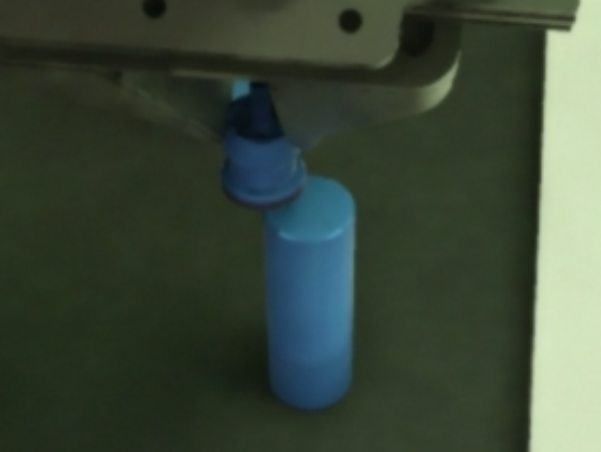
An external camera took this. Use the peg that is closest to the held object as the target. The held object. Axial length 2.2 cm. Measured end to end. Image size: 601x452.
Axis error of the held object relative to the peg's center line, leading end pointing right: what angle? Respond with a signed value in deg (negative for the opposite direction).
0
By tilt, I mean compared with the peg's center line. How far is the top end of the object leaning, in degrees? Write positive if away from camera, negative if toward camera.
+3°
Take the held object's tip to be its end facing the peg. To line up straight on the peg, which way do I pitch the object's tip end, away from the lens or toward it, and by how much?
Away from the lens, 3°
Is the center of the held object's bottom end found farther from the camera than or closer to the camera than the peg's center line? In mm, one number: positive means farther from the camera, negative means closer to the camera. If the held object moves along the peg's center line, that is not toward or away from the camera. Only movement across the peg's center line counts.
1
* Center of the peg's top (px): [308, 206]
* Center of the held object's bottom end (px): [263, 183]
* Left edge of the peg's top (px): [262, 207]
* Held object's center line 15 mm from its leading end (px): [261, 116]
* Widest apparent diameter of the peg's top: 93 px
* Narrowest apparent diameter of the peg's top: 66 px
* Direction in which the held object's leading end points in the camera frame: [-0.04, 0.72, 0.69]
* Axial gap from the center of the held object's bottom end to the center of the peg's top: 5 mm
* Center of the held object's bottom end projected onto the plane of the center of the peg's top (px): [264, 202]
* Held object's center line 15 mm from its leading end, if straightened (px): [260, 119]
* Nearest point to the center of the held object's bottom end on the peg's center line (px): [308, 187]
